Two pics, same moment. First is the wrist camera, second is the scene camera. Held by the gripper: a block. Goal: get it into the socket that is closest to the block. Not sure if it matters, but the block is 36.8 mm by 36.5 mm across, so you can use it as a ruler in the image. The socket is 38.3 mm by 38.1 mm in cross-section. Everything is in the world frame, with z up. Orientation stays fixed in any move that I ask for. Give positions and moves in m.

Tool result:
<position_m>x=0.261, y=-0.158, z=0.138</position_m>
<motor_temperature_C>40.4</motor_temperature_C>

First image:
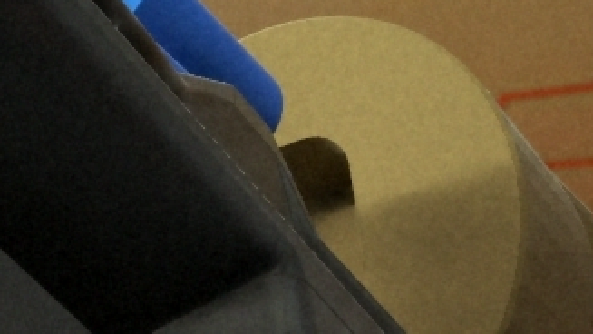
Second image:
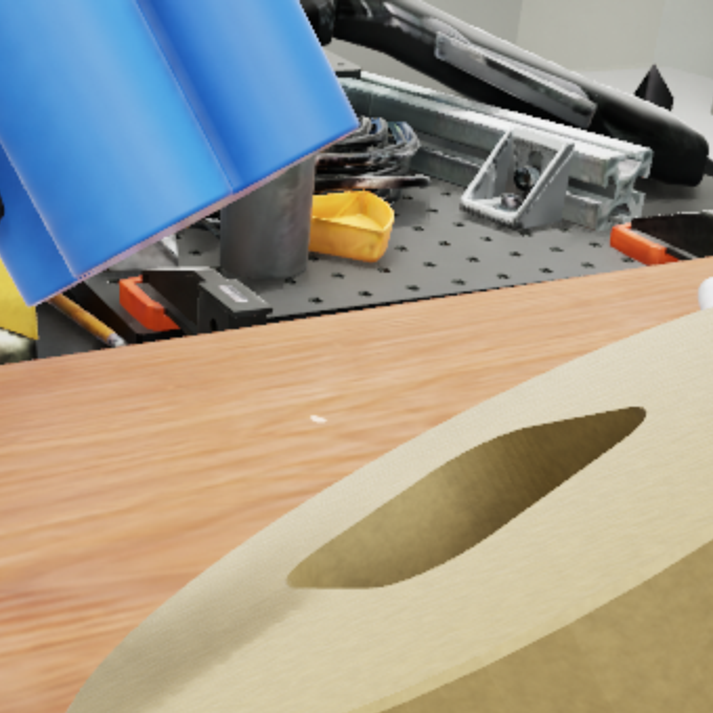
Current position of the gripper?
x=0.261, y=-0.158, z=0.138
